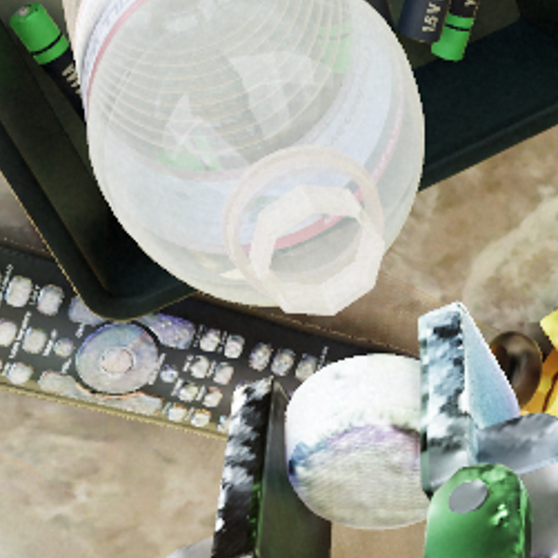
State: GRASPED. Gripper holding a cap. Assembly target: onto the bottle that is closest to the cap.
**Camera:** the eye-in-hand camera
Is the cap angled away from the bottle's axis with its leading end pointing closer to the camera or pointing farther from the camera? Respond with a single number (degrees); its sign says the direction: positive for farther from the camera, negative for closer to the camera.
-4

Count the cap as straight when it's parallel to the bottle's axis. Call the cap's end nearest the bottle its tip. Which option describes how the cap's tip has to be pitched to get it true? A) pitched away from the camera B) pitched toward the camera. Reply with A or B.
A

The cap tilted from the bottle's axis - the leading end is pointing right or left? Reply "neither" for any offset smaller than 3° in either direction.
right

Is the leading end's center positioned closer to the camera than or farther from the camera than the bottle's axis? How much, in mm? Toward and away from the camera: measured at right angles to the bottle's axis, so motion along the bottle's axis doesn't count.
8.9 mm farther

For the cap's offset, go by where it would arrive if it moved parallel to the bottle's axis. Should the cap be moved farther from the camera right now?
No

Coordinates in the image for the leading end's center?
(376, 419)

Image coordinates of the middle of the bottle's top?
(322, 261)

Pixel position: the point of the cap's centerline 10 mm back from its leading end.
(379, 471)

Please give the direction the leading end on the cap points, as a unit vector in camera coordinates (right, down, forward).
[-0.06, -0.61, 0.79]

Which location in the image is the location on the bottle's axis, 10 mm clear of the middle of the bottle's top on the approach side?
(337, 292)

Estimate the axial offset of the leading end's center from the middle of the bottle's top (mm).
31.2

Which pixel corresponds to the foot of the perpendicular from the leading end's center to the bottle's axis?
(373, 368)

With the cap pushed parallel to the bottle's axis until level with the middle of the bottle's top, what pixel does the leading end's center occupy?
(326, 308)

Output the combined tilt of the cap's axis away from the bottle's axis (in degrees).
16

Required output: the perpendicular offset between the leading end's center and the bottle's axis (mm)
9.3
